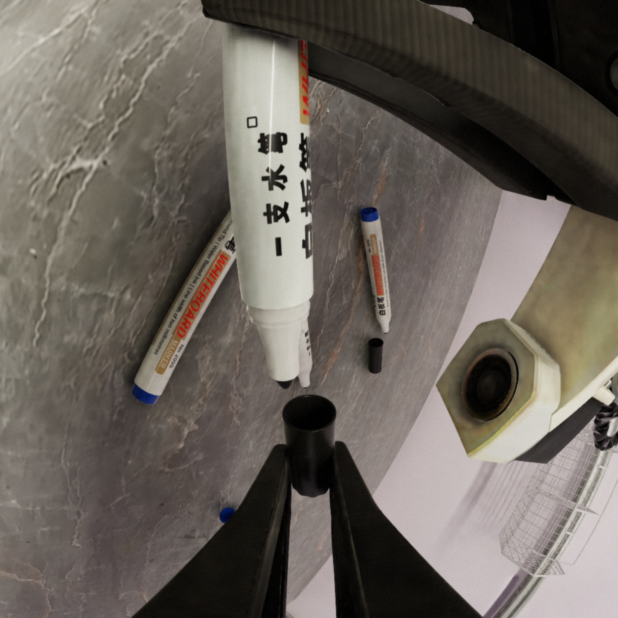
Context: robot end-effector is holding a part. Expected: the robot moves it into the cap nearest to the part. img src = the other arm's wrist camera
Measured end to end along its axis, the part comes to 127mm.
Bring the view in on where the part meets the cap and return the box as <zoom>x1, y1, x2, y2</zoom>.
<zoom>210, 250, 420, 460</zoom>
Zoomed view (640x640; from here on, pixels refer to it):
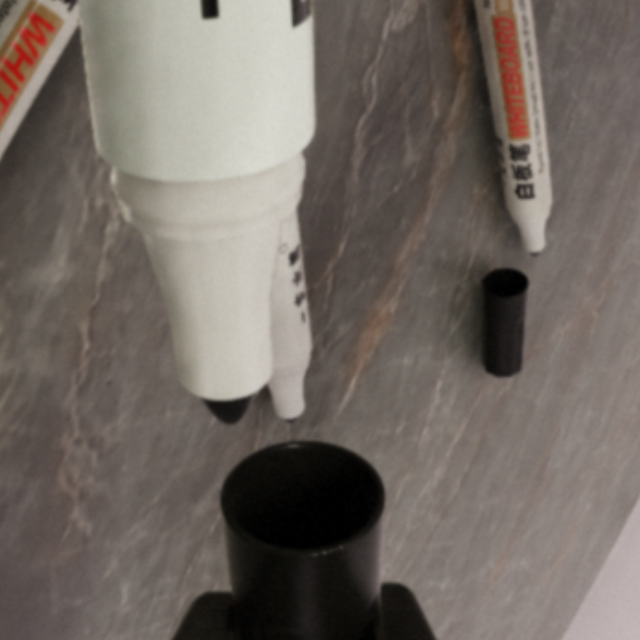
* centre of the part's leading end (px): (230, 421)
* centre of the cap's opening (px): (302, 493)
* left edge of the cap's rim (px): (230, 497)
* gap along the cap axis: 11.5 mm
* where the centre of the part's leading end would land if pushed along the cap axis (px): (240, 525)
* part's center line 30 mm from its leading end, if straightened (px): (199, 32)

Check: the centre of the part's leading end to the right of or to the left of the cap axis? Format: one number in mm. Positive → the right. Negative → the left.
-5.4

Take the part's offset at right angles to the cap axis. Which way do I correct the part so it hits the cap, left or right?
right

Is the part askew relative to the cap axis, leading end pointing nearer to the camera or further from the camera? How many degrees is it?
further, 2°

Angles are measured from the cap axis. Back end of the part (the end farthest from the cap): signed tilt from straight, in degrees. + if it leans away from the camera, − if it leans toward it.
-2°

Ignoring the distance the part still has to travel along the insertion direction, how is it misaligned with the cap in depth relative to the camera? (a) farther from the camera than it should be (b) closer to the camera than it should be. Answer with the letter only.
b

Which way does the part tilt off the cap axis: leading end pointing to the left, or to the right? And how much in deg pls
0°
